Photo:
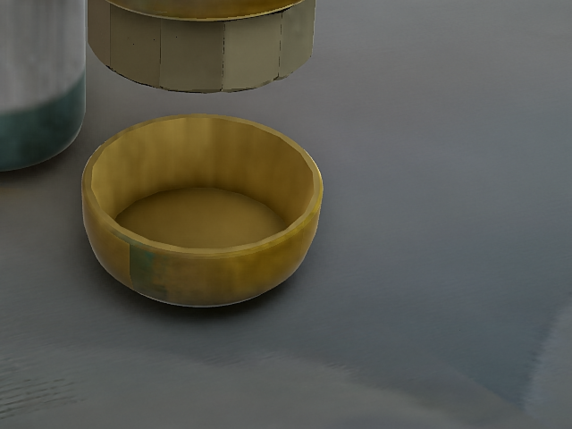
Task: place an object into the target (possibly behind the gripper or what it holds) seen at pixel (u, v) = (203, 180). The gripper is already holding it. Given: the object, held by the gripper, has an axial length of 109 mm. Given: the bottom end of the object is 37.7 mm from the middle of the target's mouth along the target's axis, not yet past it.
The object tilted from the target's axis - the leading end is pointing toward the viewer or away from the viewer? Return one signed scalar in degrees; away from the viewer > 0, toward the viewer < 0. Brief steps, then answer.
Leading end at (202, 45)
10 mm back along its center line: (203, 7)
If it were straight, that would be at (203, 9)
The difference has a component of 2.6 px away from the viewer
At about 2.16 px/mm, that's 2.6 / 2.16 = 1.2 mm
Its rear end leans asin(1.2 / 10) = 7° that way, so its leading end points toward the viewer
Answer: -7

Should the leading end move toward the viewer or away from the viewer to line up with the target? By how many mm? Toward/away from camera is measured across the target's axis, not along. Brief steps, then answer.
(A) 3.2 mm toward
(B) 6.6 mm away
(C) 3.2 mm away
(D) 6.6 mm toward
Leading end at (202, 45), target at (203, 180)
Gap along the axis ≈ 37.7 mm
Pushed straight in, it lands at (197, 172)
Its miss has a component of 7.4 px away from the viewer
Scale that way ≈ 2.33 px/mm
Offset = 7.4 / 2.33 = 3.2 mm
Answer: A

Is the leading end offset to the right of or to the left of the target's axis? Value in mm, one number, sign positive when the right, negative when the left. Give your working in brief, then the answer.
Leading end at (202, 45), target at (203, 180)
Gap along the axis ≈ 37.7 mm
Pushed straight in, it lands at (197, 172)
Its miss has a component of 6.4 px to the left
Scale that way ≈ 3.96 px/mm
Offset = 6.4 / 3.96 = 1.6 mm
Answer: -1.6

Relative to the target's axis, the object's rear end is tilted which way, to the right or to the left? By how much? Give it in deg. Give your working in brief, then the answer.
Leading end at (202, 45)
10 mm back along its center line: (203, 7)
If it were straight, that would be at (203, 9)
The difference has a component of 0.4 px to the left
At about 4.22 px/mm, that's 0.4 / 4.22 = 0.1 mm
Its rear end leans asin(0.1 / 10) = 1° that way, so its leading end points to the right
Answer: left, 1°
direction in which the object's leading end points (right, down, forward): [-0.05, 0.86, 0.50]
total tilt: 7°
